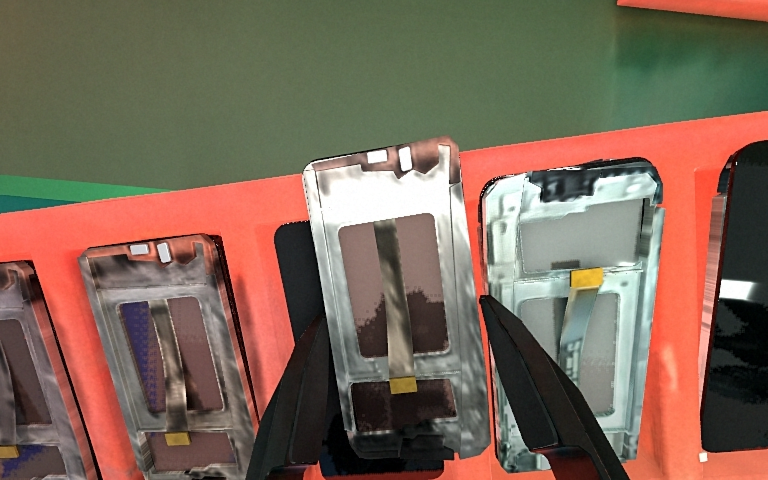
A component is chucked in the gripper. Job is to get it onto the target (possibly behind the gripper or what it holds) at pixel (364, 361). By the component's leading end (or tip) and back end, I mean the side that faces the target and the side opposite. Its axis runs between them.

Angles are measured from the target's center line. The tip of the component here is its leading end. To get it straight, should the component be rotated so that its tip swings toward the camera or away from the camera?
Toward the camera
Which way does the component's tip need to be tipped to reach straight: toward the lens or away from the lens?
Toward the lens, by 1.7°.
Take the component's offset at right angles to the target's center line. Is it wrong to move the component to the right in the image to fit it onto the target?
Yes
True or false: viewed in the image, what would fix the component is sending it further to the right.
False
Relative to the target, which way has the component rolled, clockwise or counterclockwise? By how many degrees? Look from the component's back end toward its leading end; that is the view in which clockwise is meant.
0.9° counterclockwise
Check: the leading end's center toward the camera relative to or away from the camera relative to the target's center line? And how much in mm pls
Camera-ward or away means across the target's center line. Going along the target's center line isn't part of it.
32 mm toward
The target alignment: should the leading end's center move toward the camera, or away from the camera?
Away
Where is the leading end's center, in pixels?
(400, 312)
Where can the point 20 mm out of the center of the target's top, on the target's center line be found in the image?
(358, 392)
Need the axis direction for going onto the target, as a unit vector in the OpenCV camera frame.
[0.05, -0.16, 0.99]
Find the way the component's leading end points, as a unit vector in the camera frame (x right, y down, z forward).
[0.05, -0.13, 0.99]
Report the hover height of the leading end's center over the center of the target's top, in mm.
3
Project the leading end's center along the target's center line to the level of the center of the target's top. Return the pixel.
(400, 309)
